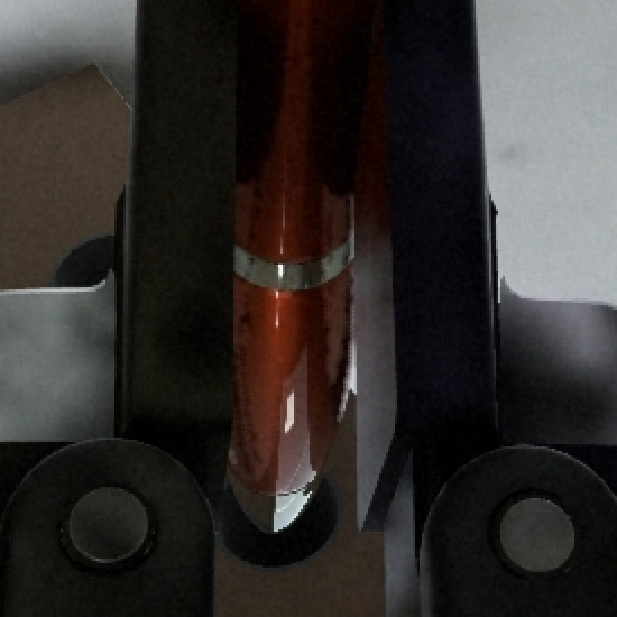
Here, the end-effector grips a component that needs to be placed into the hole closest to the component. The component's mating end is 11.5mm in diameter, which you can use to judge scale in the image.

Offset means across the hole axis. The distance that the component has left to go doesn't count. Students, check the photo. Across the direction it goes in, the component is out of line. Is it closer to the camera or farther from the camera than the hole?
Closer
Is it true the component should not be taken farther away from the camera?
No
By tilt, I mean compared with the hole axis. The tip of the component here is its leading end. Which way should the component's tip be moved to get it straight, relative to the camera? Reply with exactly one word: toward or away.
toward
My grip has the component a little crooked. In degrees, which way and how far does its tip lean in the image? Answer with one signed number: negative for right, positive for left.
6°
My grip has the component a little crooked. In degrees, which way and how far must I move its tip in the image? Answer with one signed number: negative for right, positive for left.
-6°
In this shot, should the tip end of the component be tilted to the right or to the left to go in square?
It should be tilted to the right.
